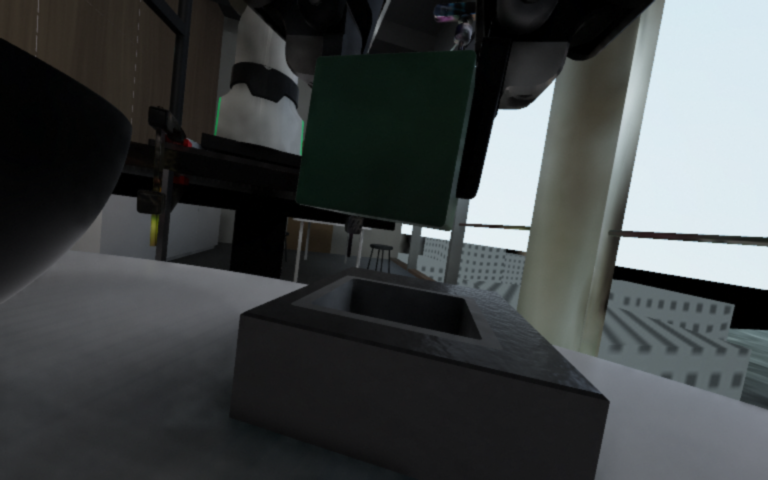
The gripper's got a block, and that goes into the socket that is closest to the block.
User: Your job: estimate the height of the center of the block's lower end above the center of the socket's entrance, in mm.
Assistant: 24.0

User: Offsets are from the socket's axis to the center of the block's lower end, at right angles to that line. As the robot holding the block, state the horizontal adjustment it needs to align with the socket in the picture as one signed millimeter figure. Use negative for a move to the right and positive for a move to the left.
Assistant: -8.6 mm

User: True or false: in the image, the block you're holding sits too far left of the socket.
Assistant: True

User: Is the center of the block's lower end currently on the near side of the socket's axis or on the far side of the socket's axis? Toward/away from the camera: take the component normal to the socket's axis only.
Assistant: Near side

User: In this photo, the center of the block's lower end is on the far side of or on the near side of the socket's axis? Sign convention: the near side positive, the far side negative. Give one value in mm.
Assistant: 5.9

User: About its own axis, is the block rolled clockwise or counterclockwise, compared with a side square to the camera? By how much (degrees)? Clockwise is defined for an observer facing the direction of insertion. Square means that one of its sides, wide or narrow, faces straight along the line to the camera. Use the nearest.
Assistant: 19° clockwise

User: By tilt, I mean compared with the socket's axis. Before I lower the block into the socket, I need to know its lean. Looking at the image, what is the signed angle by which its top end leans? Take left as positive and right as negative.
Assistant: -2°

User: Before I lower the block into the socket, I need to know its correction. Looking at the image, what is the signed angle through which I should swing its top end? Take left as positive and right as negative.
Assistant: 2°

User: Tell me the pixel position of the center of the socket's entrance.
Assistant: (400, 300)

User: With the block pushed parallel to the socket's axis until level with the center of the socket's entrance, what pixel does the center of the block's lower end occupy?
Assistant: (371, 302)

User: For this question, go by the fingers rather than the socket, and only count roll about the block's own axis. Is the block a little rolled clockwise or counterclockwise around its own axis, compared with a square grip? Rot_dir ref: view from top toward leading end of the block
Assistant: Clockwise

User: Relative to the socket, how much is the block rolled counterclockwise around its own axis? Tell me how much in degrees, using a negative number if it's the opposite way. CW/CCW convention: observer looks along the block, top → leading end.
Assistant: -7

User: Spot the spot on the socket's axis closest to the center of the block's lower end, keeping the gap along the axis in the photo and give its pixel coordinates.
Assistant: (411, 223)

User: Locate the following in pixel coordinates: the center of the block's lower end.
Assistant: (382, 219)

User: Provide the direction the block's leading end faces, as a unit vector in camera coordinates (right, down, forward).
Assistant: [-0.17, 0.98, 0.06]

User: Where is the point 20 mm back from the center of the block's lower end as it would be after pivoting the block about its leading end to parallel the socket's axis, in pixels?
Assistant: (392, 148)
